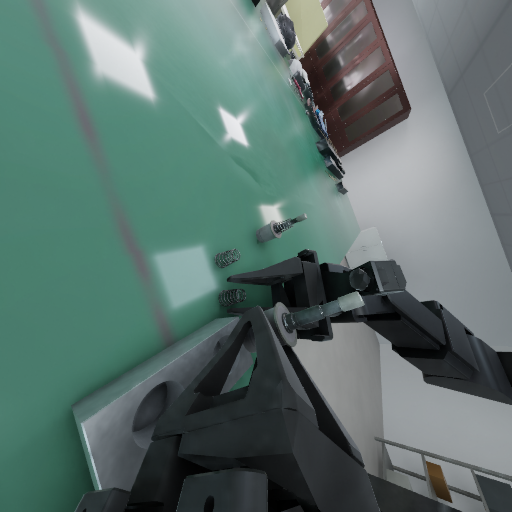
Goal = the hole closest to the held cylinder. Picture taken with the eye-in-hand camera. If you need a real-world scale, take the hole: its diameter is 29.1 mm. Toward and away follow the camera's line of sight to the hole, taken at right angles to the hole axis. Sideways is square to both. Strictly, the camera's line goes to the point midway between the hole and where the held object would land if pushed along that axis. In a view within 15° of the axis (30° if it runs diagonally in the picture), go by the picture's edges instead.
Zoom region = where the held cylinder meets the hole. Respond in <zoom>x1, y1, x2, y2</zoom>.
<zoom>150, 260, 350, 460</zoom>
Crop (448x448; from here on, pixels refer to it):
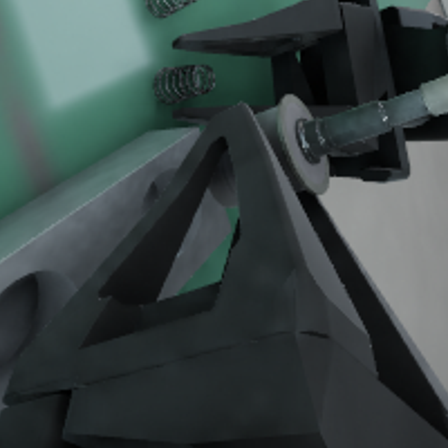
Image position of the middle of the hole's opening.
(173, 211)
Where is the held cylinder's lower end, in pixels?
(223, 169)
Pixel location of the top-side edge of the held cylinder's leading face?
(218, 133)
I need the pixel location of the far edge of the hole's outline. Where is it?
(201, 211)
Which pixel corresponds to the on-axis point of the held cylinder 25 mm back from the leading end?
(285, 148)
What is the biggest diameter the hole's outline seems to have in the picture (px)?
93
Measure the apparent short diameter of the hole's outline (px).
60
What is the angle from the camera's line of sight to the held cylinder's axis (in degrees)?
57
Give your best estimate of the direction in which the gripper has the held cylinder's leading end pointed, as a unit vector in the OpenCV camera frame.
[-0.81, 0.44, 0.37]
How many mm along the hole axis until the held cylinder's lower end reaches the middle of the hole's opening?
23 mm
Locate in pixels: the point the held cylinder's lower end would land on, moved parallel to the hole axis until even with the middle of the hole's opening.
(178, 169)
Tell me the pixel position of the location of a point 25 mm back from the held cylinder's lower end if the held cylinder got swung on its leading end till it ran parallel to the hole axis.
(283, 168)
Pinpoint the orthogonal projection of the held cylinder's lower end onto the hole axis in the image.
(220, 215)
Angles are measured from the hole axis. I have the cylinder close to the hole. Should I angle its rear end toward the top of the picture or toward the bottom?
Bottom
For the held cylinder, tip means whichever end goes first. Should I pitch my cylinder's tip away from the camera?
Yes.
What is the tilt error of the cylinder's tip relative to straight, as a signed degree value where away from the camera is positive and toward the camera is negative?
-7°
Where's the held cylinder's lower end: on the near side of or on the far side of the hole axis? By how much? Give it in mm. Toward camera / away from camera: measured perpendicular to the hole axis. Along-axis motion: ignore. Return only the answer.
1 mm to the far side
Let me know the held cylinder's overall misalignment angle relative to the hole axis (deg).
16
